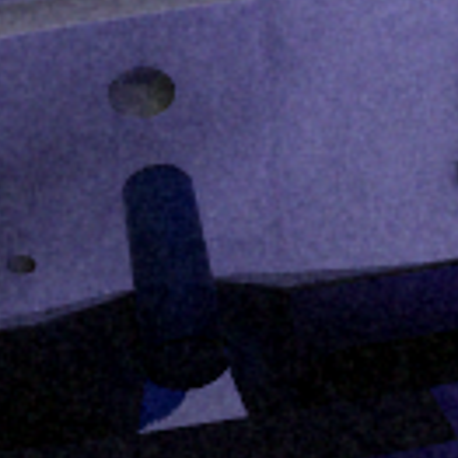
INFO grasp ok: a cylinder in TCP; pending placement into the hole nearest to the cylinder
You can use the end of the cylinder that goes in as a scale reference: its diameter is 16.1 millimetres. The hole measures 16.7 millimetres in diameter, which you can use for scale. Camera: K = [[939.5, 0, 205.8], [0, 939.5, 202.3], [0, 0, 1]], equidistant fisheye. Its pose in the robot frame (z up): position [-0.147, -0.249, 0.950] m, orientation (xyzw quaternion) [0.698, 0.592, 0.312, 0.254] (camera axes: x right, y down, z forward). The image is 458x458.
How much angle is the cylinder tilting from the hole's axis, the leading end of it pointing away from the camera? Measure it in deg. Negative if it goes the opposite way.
5
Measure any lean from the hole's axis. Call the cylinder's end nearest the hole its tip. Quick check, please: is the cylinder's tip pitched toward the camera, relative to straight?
No
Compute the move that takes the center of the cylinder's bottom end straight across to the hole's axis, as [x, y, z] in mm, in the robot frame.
[2.2, -0.9, 0.0]
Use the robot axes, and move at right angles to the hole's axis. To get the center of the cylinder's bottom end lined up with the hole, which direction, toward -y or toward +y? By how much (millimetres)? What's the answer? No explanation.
0.9 mm -y
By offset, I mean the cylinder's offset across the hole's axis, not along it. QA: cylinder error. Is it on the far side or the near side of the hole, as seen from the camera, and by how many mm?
Near side, 2.3 mm
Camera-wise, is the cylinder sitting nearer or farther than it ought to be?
nearer
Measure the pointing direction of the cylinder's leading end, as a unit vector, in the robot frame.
[0.08, -0.02, -1.00]
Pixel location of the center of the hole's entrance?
(141, 94)
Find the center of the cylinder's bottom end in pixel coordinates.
(157, 190)
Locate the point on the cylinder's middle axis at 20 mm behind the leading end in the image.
(168, 254)
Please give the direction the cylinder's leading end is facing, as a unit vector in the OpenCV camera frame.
[-0.14, -0.66, 0.73]
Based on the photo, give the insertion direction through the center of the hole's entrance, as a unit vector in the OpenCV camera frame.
[-0.13, -0.72, 0.68]
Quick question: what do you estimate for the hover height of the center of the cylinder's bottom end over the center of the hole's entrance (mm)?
36.3
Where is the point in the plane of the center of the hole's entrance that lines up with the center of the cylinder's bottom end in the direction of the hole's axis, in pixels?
(143, 86)
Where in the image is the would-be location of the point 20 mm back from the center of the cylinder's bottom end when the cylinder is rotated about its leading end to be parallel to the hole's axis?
(167, 259)
